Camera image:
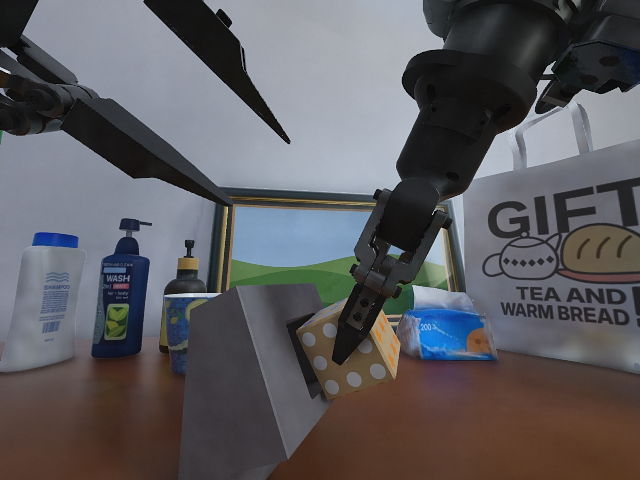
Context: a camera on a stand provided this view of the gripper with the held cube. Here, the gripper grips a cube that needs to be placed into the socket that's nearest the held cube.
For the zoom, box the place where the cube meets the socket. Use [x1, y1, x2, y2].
[260, 300, 410, 450]
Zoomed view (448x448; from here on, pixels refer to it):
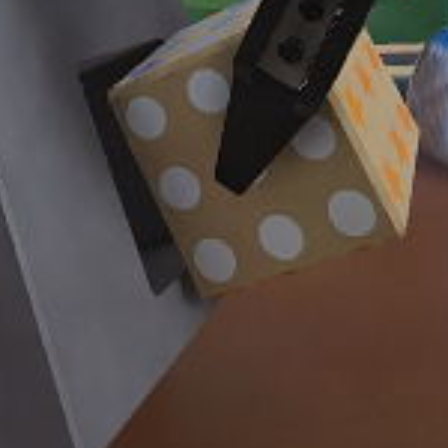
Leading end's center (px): x=186, y=151
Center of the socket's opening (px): x=159, y=148
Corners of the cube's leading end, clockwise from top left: x=100, y=96, x=176, y=32, x=257, y=195, x=200, y=306
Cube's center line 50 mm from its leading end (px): x=353, y=83
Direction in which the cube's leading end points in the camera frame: [-0.82, 0.47, 0.32]
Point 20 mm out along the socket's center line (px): x=225, y=122
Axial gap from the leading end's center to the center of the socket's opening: 3.2 mm
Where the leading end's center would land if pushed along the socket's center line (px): x=176, y=154
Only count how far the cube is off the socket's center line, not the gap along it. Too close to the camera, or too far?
Too far.
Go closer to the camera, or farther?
Closer.
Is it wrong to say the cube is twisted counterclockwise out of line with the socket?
No
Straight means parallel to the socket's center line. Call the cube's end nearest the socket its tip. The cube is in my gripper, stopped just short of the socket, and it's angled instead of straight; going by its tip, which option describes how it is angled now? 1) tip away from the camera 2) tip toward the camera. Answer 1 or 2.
1
